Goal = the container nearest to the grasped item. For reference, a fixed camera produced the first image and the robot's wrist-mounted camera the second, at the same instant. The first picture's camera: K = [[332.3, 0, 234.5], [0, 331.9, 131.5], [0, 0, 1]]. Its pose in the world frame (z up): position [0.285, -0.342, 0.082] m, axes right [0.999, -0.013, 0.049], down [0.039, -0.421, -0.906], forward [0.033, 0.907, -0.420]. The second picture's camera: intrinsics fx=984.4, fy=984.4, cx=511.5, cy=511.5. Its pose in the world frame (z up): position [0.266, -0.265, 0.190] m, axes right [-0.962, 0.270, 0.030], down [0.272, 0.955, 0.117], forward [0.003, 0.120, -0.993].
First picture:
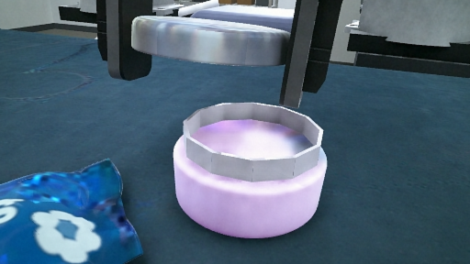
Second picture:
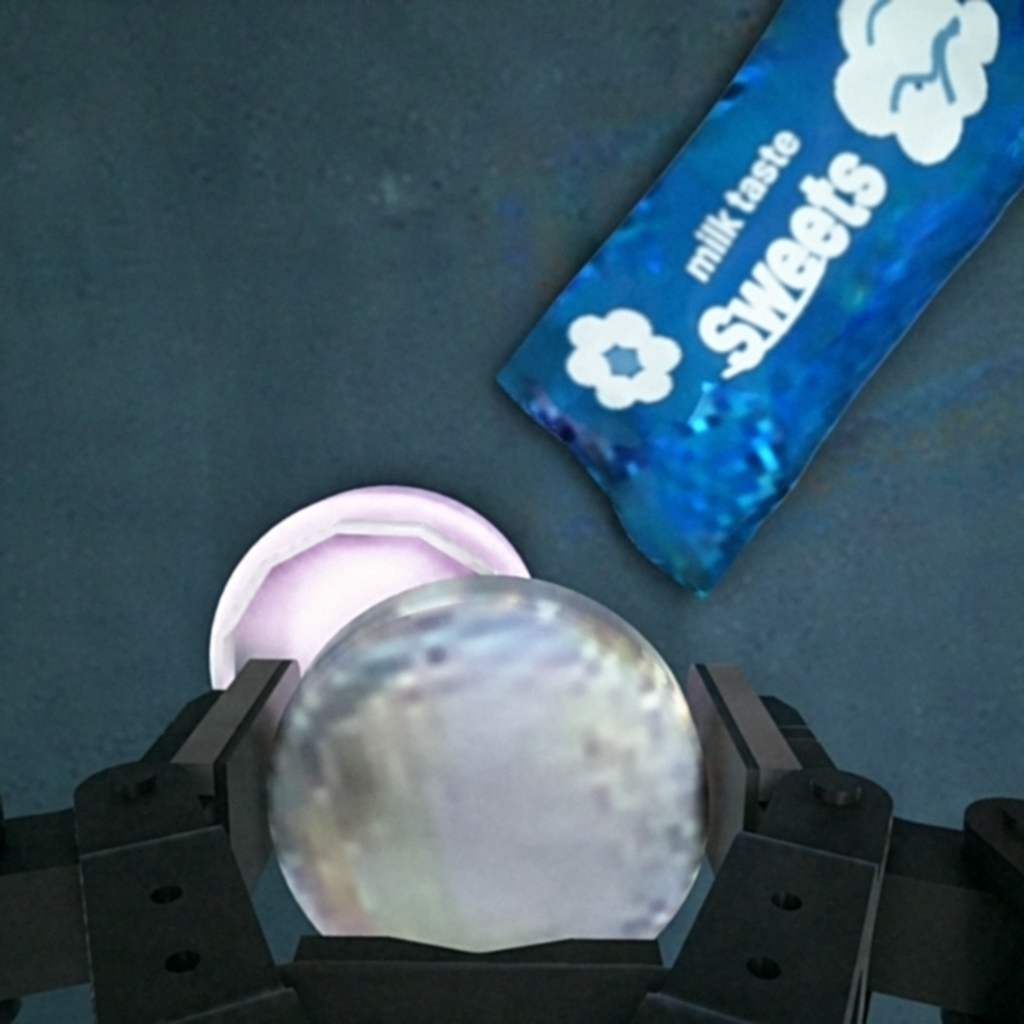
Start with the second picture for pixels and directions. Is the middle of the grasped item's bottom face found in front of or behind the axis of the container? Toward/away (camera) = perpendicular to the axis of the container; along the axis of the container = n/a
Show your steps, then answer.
The second picture: leading end at (489, 776), container at (373, 683)
The first picture: leading end at (212, 52), container at (253, 125)
Let g be the gap along the axis, d the offset away from the second picture's camera, and s the offset to the right in the second picture
s ≈ 19.9 mm
In the second picture it looks 6.7 mm out along the axis: 0.3 g + 0.93 d - 0.19 s = 6.7
In the first picture it looks 26.9 mm out along the axis: 0.92 g + 0.38 d + 0.14 s = 26.9
Solving: g = 24.9 mm, d = 3.2 mm
Answer: behind

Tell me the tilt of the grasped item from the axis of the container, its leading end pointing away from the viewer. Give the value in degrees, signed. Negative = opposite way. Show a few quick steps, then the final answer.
If it were straight, the grasped item would be seen about 22° from end-on
It's seen about 28° from end-on
Its rear end leans 28 - 22 = 6° away from the viewer, so its leading end points toward the viewer
Answer: -6

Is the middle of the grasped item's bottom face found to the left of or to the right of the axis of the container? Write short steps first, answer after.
Leading end at (489, 776), container at (373, 683)
Gap along the axis ≈ 25.1 mm
Pushed straight on, it lands at (488, 719)
Its miss has a component of 119.4 px to the right
Scale that way ≈ 5.99 px/mm
Offset = 119.4 / 5.99 = 19.9 mm
Answer: right
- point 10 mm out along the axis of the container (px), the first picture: (254, 101)
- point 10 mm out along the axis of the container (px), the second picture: (366, 702)
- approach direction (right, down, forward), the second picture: [-0.03, -0.12, 0.99]
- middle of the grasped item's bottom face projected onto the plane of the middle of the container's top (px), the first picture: (211, 113)
